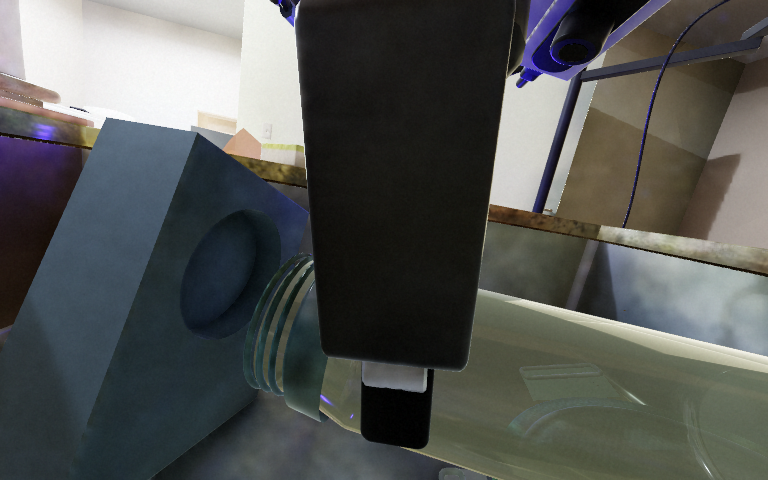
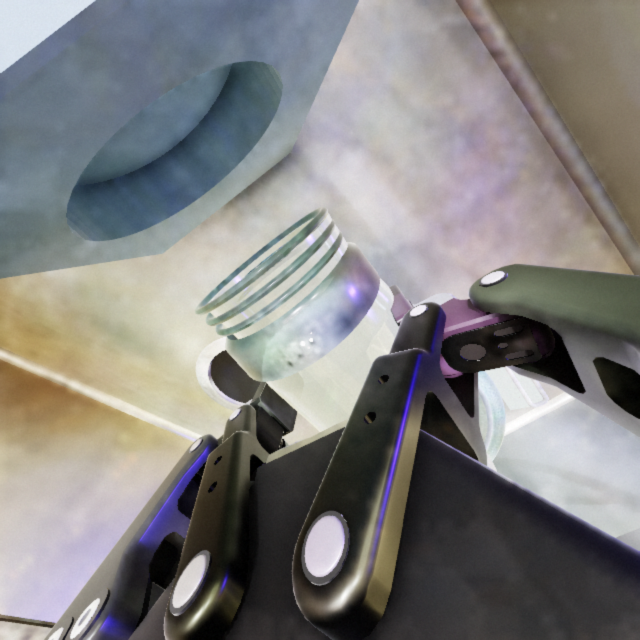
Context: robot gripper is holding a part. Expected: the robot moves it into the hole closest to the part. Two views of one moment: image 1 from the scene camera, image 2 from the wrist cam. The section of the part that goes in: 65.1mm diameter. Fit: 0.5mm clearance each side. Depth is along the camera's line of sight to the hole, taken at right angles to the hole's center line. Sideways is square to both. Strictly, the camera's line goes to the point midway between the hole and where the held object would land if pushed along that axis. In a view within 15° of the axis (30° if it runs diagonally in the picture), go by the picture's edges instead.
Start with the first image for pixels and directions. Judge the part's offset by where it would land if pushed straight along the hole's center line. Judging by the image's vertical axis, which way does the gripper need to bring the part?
Up

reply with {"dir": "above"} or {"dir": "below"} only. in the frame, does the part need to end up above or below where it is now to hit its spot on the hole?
{"dir": "above"}

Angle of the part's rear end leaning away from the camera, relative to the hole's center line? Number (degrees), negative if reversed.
0

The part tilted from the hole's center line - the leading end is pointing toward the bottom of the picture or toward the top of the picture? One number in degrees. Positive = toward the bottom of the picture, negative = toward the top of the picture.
0

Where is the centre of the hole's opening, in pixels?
(243, 272)

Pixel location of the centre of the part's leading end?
(288, 314)

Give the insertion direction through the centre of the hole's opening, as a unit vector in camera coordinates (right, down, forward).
[-0.97, -0.20, 0.13]

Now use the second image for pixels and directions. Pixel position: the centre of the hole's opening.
(190, 168)

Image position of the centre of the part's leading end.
(258, 256)

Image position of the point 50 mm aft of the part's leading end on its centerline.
(329, 343)

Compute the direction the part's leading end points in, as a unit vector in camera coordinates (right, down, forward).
[-0.57, -0.71, -0.41]

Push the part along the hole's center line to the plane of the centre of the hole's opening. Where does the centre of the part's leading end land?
(197, 181)

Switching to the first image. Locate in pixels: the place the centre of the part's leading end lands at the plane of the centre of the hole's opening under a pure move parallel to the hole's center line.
(233, 300)

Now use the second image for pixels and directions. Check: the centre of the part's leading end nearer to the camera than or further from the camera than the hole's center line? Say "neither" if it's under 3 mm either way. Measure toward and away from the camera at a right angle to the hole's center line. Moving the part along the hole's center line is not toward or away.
further
